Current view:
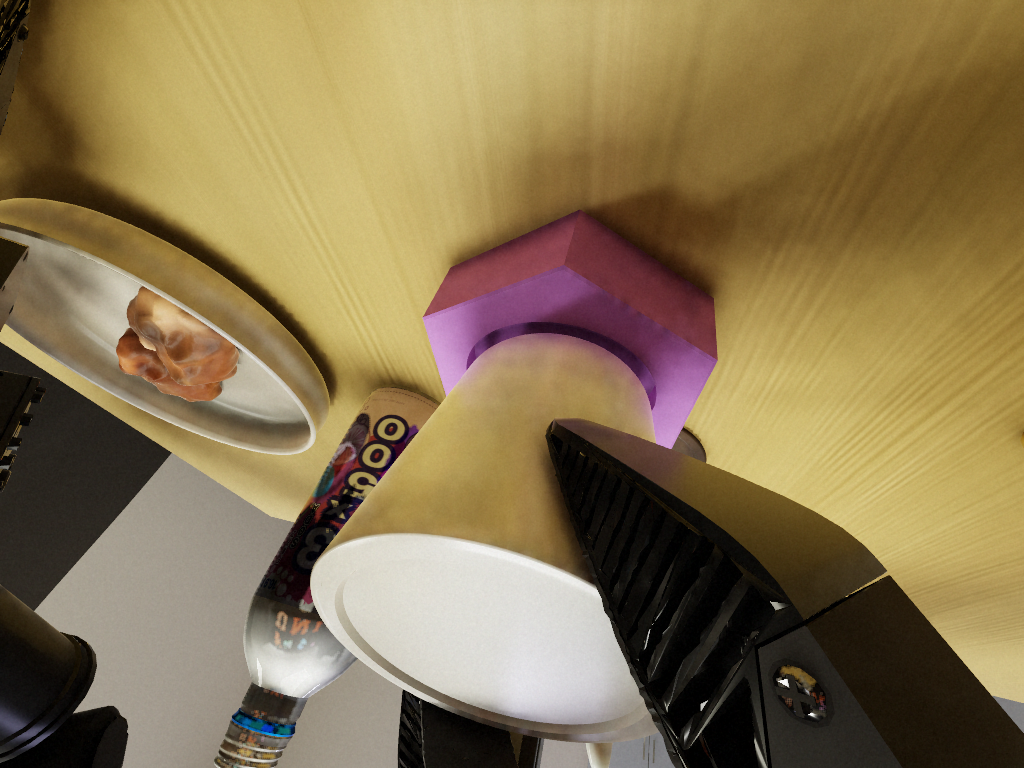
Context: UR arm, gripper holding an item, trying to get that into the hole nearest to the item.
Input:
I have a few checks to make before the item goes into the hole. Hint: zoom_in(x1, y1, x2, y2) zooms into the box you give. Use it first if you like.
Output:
zoom_in(240, 238, 770, 768)
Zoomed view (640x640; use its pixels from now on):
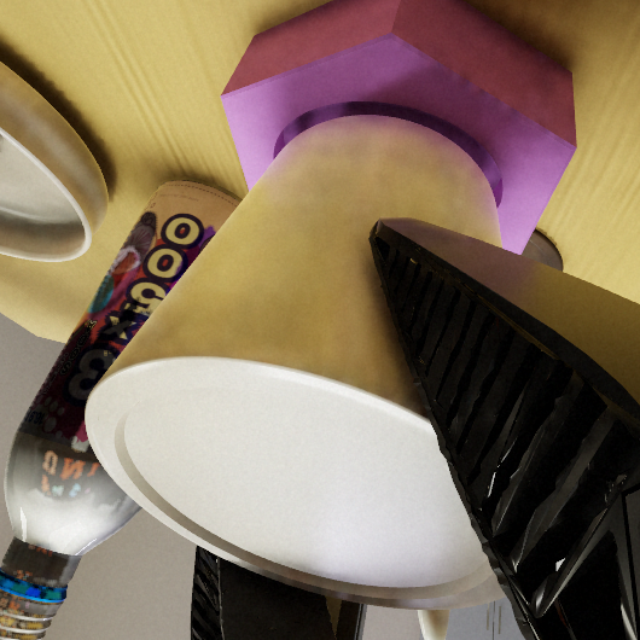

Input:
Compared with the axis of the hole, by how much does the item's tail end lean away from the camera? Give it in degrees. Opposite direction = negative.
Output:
-19

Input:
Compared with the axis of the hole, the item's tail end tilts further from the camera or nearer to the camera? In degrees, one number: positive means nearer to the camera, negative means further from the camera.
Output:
+19
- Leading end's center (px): (375, 214)
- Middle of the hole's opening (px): (382, 184)
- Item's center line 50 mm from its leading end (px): (345, 331)
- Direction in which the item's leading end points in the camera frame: [0.23, -0.54, 0.81]
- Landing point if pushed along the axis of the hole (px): (382, 184)
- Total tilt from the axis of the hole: 19°
